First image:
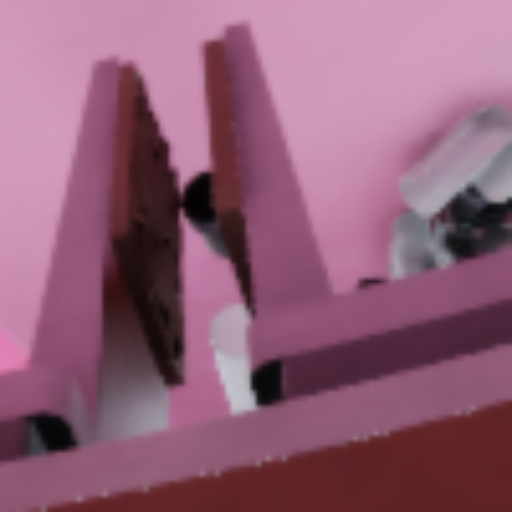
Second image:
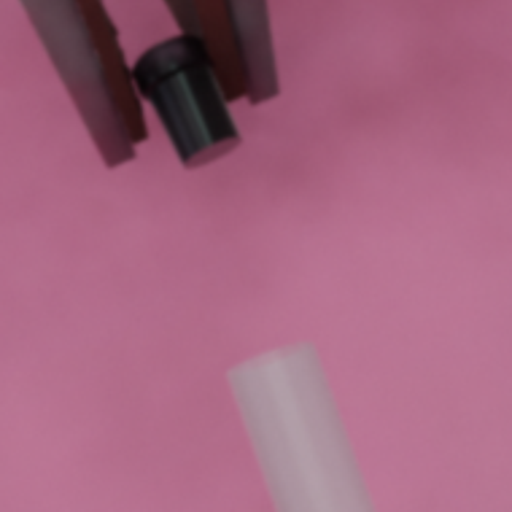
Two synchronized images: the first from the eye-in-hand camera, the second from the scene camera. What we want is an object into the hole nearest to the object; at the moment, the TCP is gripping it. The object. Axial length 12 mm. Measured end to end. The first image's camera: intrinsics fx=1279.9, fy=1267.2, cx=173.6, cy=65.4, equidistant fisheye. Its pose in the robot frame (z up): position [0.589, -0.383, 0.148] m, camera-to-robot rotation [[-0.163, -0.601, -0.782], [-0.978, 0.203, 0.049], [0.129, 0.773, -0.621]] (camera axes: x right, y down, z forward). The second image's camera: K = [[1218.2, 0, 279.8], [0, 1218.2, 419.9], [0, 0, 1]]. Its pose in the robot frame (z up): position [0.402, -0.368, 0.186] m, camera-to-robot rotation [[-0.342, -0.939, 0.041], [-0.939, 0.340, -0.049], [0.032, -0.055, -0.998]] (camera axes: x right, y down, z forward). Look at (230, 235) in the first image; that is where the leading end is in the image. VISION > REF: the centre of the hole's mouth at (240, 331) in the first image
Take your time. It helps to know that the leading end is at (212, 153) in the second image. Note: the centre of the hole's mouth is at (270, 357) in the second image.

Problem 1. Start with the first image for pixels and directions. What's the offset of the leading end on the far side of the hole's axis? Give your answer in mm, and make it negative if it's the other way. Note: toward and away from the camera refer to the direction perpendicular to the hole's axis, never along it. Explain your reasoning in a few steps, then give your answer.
The first image: leading end at (230, 235), hole at (240, 331)
The second image: leading end at (212, 153), hole at (270, 357)
Let g be the gap along the axis, d the offset away from the first image's camera, and s the offset to the right in the first image
s ≈ 2.2 mm
In the first image it looks 13.3 mm out along the axis: 0.47 g + 0.88 d - 0.01 s = 13.3
In the second image it looks 22.6 mm out along the axis: 0.99 g - 0.12 d - 0.02 s = 22.6
Solving: g = 23.2 mm, d = 2.7 mm
So: 2.7

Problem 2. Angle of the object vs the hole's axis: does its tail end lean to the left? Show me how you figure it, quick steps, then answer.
Leading end at (230, 235)
10 mm back along its center line: (213, 201)
If it were straight, that would be at (220, 196)
The difference has a component of 7.9 px to the left
At about 7.61 px/mm, that's 7.9 / 7.61 = 1.0 mm
Its tail end leans asin(1.0 / 10) = 6° that way, so its leading end points to the right
So: yes
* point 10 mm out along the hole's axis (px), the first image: (232, 300)
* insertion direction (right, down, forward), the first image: [0.17, 0.63, 0.76]
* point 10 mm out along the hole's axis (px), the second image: (237, 267)
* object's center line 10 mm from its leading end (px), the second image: (172, 68)
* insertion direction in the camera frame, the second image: [0.34, 0.94, -0.07]
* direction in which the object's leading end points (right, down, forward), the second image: [0.43, 0.90, -0.02]
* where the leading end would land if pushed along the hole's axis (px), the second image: (287, 355)
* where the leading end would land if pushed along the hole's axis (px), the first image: (250, 312)
